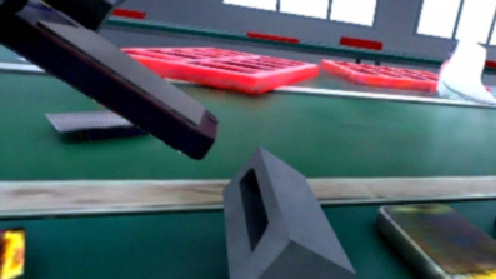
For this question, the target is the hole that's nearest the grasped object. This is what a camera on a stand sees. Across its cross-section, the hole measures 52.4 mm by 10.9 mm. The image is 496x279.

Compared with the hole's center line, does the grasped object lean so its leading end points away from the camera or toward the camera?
toward
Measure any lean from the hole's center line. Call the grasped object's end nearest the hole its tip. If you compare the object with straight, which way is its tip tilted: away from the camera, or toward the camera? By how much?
Toward the camera, 7 degrees
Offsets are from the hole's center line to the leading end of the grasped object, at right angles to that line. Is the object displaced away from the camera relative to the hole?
Yes
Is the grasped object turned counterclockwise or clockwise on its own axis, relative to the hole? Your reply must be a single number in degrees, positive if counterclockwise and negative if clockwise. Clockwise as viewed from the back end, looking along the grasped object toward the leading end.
5
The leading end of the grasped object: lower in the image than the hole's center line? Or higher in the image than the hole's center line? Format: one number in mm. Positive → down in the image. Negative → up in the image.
-14
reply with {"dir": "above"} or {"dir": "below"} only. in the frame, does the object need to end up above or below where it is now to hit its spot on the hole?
{"dir": "below"}
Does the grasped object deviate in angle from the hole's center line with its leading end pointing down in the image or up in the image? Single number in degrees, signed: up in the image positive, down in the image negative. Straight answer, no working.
-1
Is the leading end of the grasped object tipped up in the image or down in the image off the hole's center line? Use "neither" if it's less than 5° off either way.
neither
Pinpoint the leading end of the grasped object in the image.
(212, 137)
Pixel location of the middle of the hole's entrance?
(252, 202)
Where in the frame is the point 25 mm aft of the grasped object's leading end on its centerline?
(151, 98)
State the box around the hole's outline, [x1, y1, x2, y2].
[239, 168, 267, 252]
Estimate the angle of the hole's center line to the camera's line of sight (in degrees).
67
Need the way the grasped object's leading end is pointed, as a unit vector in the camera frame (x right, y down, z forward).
[0.76, 0.54, 0.36]
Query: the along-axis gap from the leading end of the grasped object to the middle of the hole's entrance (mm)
26
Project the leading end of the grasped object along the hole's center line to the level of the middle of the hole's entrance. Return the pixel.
(266, 172)
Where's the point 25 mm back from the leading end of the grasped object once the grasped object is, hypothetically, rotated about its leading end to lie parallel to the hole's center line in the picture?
(150, 98)
